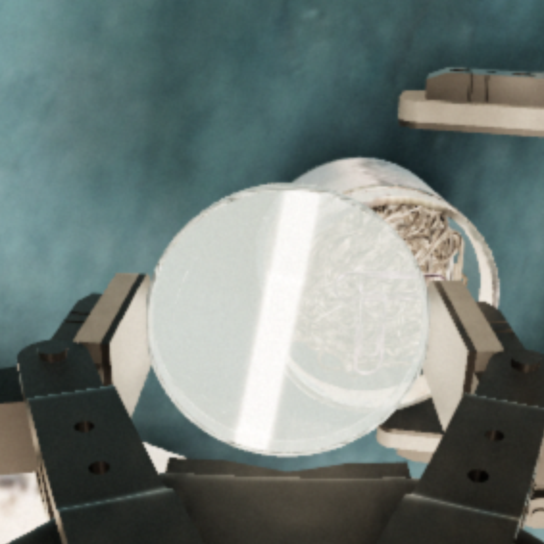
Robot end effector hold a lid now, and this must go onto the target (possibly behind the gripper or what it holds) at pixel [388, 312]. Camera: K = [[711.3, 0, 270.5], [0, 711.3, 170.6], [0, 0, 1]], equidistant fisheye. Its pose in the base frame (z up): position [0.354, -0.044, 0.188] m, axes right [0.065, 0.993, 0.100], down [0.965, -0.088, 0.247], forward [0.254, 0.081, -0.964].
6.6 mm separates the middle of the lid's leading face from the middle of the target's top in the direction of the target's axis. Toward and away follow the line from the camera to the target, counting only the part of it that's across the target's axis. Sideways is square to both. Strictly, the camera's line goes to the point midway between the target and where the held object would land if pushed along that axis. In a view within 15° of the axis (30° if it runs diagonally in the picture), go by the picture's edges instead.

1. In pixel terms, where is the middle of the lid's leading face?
(287, 319)
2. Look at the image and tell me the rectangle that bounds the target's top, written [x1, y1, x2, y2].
[267, 196, 499, 412]
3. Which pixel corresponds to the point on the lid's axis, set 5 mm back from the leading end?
(287, 327)
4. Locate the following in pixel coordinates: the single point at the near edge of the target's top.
(345, 206)
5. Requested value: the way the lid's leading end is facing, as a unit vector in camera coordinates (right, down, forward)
[0.02, -0.12, 0.99]
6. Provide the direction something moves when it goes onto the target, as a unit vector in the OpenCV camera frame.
[-0.10, -0.25, 0.96]
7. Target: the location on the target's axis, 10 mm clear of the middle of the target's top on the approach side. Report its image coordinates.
(399, 331)
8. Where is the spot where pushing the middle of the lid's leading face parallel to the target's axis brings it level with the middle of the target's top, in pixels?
(284, 307)
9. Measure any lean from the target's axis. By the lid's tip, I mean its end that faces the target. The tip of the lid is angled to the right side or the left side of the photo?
It is angled to the right side.
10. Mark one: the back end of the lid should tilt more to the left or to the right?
right
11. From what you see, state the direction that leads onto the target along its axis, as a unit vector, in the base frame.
[0.00, 0.00, -1.00]
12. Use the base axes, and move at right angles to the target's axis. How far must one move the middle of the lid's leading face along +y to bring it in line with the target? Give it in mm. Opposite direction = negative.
25
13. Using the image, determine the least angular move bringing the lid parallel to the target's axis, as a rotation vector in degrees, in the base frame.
[-7, 8, 0]
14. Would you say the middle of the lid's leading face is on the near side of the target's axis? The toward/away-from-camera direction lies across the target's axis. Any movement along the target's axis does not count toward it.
Yes
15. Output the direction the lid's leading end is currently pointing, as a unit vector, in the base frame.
[0.14, 0.11, -0.98]
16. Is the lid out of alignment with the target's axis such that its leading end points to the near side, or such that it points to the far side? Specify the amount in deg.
Far side, 10°
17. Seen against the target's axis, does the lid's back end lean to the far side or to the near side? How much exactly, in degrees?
Near side, 10°
